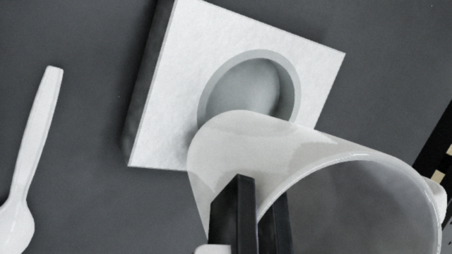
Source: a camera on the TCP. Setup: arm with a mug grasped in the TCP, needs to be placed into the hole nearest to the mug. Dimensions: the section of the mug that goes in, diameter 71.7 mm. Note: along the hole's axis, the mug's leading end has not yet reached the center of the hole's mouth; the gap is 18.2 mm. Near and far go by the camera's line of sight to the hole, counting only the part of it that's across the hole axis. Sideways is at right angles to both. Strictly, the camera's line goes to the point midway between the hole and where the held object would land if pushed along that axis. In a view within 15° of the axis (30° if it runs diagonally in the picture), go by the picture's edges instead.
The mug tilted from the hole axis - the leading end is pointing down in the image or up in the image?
Down
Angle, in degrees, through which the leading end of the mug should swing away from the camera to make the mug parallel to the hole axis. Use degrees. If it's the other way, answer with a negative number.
-16
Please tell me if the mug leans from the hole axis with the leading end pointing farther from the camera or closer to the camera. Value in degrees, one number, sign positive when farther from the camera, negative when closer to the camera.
16
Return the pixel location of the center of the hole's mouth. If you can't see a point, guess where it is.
(252, 108)
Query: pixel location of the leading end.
(236, 159)
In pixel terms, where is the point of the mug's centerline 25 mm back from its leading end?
(248, 171)
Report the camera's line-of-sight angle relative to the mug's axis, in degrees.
25
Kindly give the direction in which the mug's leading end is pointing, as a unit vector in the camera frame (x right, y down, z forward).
[-0.27, -0.21, 0.94]
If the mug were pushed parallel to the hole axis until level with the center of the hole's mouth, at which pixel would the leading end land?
(224, 147)
